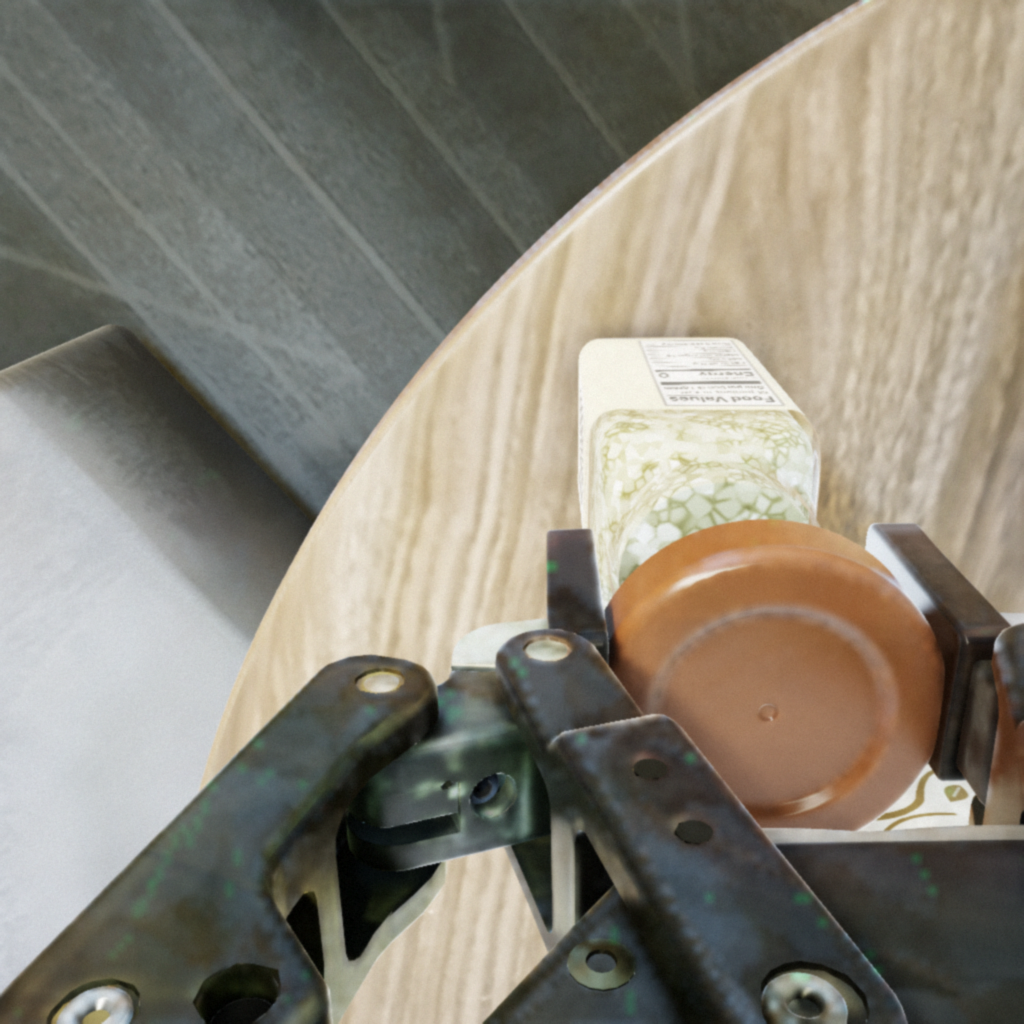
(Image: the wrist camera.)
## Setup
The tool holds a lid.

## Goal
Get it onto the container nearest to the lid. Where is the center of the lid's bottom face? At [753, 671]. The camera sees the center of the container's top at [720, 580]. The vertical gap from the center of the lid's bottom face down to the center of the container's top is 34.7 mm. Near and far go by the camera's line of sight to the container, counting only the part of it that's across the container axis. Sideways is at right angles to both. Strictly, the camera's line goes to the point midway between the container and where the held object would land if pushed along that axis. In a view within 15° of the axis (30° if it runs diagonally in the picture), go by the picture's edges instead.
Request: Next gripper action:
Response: Move the lid 2.2 mm to the far side. Then guide it straight on.
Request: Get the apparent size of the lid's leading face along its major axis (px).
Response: 335 px
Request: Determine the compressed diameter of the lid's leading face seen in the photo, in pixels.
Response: 290 px
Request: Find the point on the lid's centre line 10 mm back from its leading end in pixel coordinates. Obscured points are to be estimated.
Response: [767, 709]
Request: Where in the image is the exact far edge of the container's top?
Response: [755, 672]
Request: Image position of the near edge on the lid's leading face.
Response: [698, 527]
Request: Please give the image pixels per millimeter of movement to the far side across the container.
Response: 5.4
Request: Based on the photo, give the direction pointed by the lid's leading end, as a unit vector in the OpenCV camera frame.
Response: [0.03, -0.34, 0.94]
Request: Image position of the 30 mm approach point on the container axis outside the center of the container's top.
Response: [754, 667]
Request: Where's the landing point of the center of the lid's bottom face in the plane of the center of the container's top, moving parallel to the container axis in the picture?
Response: [714, 570]
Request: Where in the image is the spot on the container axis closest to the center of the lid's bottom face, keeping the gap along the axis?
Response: [760, 684]
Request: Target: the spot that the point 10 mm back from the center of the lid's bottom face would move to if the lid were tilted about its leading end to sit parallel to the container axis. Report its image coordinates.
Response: [767, 709]
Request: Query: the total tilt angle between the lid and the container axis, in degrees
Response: 1°
